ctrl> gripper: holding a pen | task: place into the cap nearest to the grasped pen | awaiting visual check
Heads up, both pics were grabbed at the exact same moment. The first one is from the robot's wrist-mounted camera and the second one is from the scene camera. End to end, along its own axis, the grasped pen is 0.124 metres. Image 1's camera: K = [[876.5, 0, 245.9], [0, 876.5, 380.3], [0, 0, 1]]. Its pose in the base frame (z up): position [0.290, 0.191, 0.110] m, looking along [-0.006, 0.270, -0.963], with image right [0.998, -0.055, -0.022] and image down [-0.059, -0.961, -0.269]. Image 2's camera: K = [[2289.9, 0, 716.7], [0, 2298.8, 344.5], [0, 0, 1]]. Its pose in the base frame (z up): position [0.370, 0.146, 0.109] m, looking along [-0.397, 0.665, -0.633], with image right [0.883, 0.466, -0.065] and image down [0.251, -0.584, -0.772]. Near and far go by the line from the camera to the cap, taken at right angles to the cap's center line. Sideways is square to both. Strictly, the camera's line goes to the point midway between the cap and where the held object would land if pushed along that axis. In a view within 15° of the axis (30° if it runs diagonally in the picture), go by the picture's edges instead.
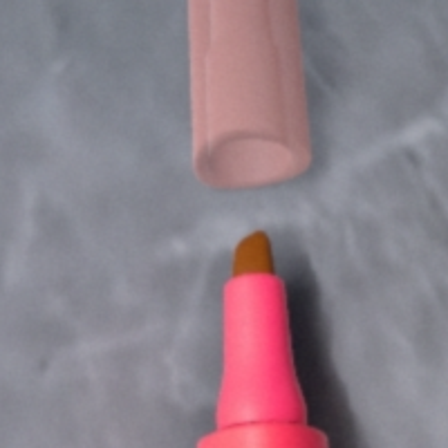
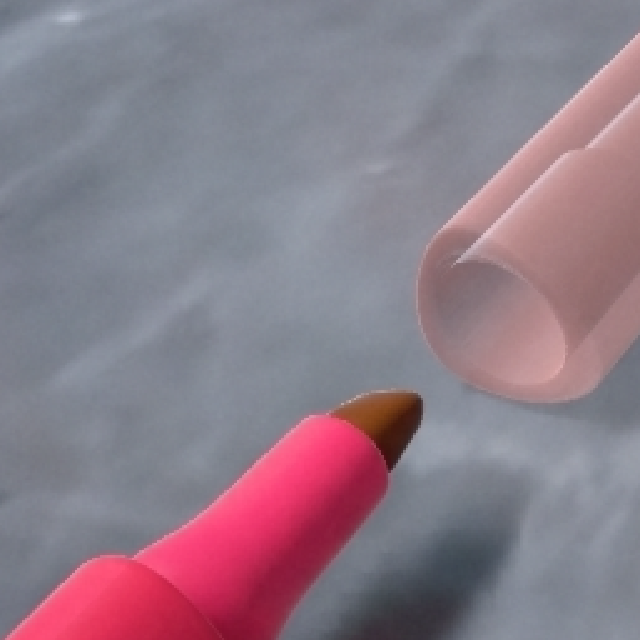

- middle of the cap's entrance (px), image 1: [249, 162]
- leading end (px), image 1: [254, 230]
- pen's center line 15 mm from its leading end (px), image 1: [261, 344]
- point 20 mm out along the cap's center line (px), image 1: [258, 305]
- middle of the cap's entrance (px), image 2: [499, 324]
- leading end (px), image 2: [412, 393]
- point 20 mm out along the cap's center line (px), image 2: [338, 502]
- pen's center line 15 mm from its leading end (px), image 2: [280, 534]
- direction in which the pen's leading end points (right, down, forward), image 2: [0.47, -0.58, 0.66]
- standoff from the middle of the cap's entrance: 10.8 mm
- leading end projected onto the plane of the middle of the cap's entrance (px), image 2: [496, 301]
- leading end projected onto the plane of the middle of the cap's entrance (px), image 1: [249, 153]

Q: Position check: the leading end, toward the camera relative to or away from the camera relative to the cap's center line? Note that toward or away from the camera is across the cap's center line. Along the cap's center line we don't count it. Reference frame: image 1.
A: toward

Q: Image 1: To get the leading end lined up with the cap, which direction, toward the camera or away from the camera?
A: away
